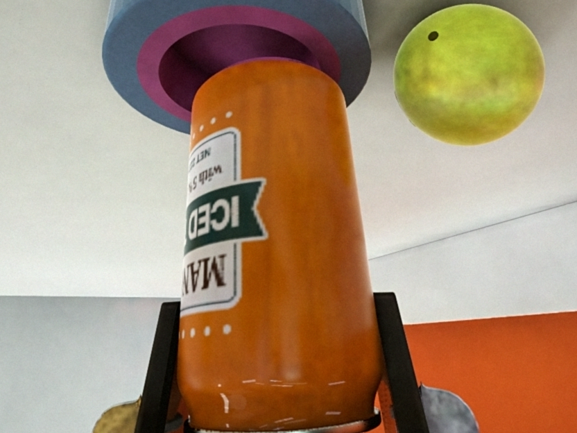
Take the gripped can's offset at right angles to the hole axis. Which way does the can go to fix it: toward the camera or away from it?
Toward the camera, 3.4 mm.
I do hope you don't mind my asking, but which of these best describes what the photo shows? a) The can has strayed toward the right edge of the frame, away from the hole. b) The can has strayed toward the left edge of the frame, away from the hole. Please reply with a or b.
a
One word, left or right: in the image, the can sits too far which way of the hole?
right
